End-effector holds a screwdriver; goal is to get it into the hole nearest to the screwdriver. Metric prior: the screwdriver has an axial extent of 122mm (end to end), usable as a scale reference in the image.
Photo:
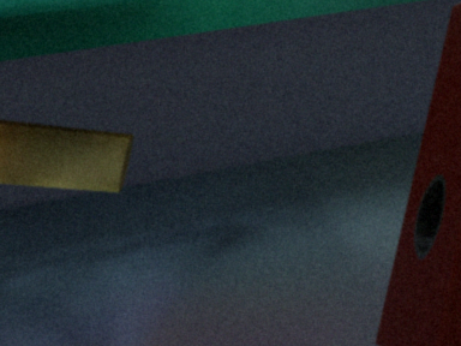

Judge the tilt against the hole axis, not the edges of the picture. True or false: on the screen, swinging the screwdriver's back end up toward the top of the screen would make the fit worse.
False
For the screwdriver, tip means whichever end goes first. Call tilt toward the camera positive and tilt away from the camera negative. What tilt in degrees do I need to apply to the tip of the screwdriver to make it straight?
-3°
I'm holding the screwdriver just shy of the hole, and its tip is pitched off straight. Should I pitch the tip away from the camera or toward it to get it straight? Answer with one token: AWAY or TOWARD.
AWAY
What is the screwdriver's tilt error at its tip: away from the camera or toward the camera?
The tip is off by 3° toward the camera.
